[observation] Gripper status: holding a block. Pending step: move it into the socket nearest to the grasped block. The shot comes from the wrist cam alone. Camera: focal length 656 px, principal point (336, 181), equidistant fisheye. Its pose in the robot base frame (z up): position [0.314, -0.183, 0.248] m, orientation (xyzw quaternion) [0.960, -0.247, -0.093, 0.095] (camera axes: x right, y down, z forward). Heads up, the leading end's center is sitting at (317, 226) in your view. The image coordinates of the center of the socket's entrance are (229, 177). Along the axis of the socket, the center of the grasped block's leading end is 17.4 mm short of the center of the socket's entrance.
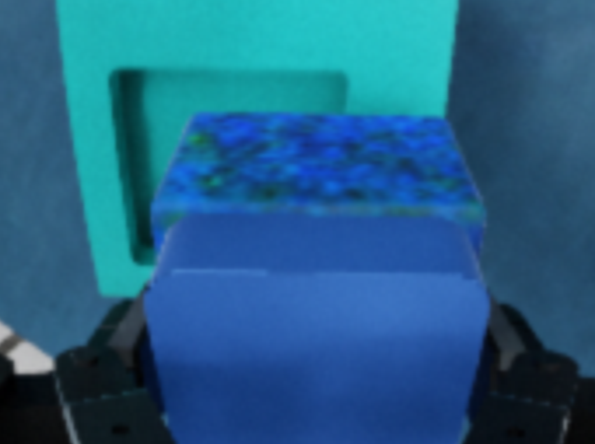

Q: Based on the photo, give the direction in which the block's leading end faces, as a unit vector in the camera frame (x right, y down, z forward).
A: [-0.02, -0.48, 0.88]
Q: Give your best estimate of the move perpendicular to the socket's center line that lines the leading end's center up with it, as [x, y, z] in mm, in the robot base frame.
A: [-18.3, 16.5, 5.6]
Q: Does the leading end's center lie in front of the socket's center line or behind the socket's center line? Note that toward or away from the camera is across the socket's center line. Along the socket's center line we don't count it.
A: behind
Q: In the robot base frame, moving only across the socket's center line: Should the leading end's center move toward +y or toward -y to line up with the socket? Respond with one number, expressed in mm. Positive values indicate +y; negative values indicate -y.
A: +16.5
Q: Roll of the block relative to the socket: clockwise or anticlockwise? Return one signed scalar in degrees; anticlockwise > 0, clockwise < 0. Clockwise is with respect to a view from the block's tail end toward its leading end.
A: +1
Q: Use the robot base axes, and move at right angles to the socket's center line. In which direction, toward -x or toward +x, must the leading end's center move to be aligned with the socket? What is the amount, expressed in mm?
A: -x, 18.3 mm
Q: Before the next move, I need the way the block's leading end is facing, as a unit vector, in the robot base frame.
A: [0.00, 0.30, -0.95]
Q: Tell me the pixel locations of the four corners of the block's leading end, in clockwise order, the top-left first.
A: (186, 111), (451, 116), (425, 319), (205, 316)
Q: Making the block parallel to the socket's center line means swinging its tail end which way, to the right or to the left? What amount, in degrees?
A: right, 1 degree
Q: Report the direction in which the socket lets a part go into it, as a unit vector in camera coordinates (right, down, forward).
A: [-0.03, -0.49, 0.87]
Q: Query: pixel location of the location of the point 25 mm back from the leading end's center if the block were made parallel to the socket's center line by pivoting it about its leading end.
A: (318, 285)
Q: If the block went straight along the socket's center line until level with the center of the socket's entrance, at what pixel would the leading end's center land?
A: (316, 192)
